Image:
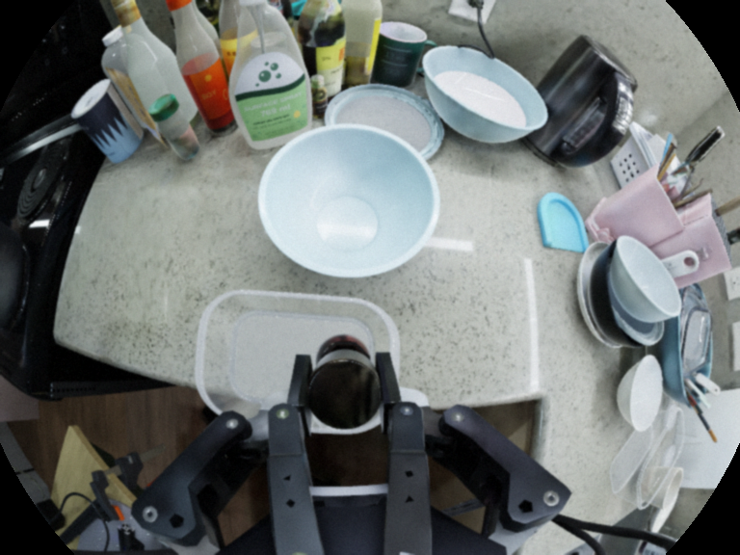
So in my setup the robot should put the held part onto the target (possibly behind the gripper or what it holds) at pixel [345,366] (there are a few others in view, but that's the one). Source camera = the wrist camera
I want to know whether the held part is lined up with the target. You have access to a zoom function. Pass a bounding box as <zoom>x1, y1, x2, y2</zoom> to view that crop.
<zoom>270, 270, 410, 410</zoom>
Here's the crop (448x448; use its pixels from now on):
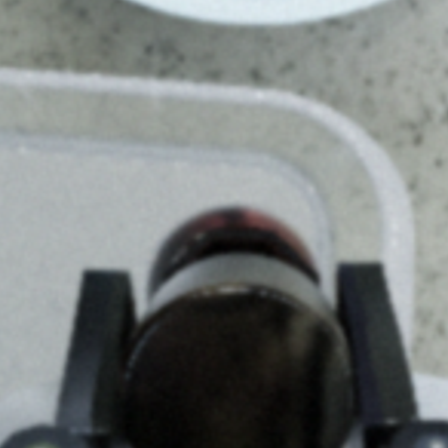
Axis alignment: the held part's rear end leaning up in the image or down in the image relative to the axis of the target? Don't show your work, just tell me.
Down
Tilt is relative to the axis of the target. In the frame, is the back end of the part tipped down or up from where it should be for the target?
down
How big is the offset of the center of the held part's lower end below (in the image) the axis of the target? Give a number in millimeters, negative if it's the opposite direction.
8
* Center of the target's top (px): [241, 307]
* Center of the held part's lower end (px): [240, 354]
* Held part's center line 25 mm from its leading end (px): [237, 403]
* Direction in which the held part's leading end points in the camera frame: [-0.07, 0.09, 0.99]
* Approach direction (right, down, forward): [-0.11, 0.27, 0.96]
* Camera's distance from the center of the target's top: 15.5 cm
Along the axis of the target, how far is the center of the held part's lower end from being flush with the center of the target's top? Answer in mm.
Hard to tell when looking along the axis: probably 0 to 14 mm. A side view would help.
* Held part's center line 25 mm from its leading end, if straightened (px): [243, 372]
